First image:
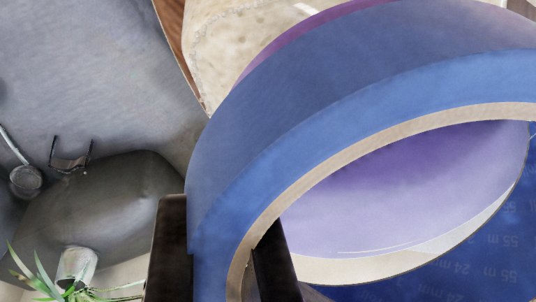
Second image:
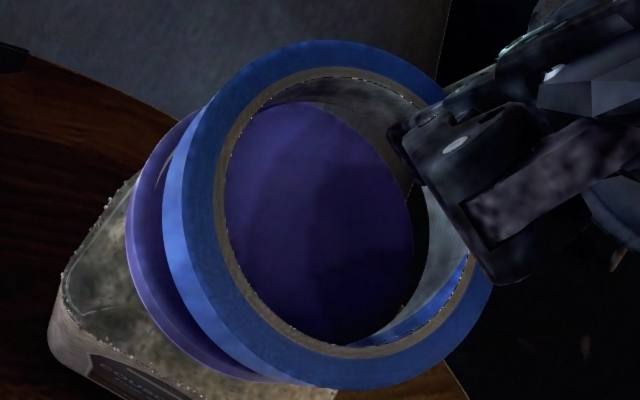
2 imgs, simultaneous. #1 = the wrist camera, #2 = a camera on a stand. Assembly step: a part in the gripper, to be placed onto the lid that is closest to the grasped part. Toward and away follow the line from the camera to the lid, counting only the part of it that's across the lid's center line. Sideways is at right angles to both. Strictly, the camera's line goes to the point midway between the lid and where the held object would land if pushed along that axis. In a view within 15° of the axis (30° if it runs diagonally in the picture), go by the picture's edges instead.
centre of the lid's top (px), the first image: [379, 176]
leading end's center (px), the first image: [380, 195]
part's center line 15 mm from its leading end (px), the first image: [405, 241]
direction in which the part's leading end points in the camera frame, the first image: [-0.15, -0.60, 0.78]
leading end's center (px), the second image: [322, 221]
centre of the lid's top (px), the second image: [284, 226]
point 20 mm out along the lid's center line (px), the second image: [305, 207]
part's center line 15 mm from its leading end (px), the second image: [343, 213]
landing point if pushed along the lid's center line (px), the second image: [308, 232]
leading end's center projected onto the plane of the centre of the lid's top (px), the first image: [367, 161]

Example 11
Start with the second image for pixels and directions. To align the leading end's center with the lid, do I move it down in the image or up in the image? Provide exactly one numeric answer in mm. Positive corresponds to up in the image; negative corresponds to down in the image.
1.1

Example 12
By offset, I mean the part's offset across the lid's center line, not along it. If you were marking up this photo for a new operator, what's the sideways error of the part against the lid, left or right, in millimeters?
Right, 8.2 mm

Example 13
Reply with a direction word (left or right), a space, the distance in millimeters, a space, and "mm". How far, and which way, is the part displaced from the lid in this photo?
right 8.2 mm

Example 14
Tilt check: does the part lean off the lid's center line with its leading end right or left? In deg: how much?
3 degrees left

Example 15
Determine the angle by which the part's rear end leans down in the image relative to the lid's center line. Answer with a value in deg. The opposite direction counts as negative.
7

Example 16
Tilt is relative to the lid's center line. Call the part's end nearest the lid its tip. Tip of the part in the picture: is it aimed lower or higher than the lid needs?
higher

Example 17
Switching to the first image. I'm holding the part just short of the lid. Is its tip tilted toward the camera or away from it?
Away from the camera.

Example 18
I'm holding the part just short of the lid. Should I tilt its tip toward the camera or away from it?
Toward the camera.

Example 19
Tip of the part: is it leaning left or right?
Left.

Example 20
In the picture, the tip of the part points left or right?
left
